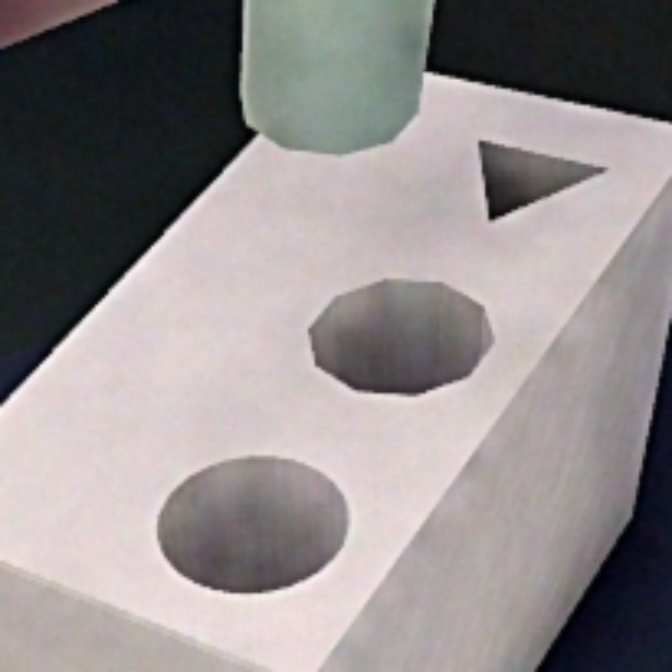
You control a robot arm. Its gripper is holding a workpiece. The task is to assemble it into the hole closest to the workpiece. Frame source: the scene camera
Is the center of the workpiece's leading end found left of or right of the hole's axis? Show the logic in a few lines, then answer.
Bottom at (328, 102), hole at (400, 335)
Gap along the axis ≈ 21.4 mm
Pushed straight in, it lands at (332, 341)
Its miss has a component of 67.7 px left
Scale that way ≈ 12.21 px/mm
Offset = 67.7 / 12.21 = 5.5 mm
Answer: left
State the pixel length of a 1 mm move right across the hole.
12.3
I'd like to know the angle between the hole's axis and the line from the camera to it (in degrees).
52 deg
